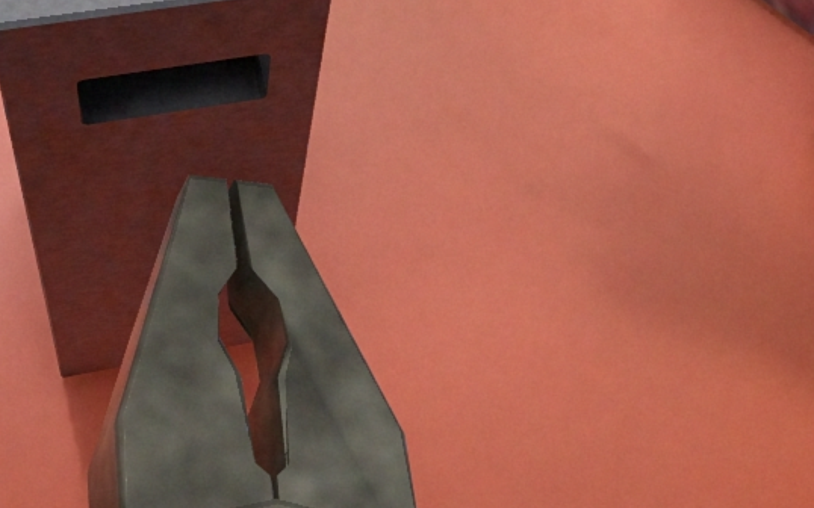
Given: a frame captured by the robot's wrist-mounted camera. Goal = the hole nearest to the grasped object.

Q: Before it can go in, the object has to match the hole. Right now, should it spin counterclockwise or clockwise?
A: counterclockwise

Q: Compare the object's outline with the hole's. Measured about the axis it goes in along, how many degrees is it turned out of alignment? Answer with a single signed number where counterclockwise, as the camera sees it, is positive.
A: -18 degrees

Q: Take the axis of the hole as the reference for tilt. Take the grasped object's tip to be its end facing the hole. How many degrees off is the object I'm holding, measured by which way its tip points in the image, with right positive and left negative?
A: 5°

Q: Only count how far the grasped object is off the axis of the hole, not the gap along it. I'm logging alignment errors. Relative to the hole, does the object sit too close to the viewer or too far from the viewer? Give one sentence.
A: It sits too close to the viewer.

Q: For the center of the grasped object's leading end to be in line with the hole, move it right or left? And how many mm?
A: Left, 2.7 mm

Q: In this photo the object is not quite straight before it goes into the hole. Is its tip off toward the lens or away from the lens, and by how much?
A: Away from the lens, 11°

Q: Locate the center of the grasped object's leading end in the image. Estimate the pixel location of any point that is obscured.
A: [223, 191]

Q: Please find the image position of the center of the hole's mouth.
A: [175, 89]

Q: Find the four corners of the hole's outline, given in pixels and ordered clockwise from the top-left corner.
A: [76, 80], [271, 52], [266, 98], [81, 125]

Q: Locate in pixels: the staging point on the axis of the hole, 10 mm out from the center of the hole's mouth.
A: [192, 180]

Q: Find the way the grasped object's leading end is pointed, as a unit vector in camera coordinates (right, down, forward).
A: [-0.16, -0.76, 0.63]

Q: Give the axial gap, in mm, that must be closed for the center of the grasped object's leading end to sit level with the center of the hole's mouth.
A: 12.5 mm

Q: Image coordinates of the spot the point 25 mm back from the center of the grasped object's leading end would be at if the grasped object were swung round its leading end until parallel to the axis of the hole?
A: [275, 449]

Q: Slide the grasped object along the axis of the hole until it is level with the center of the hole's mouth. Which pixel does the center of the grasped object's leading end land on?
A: [200, 76]

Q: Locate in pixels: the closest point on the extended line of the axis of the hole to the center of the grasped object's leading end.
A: [196, 203]
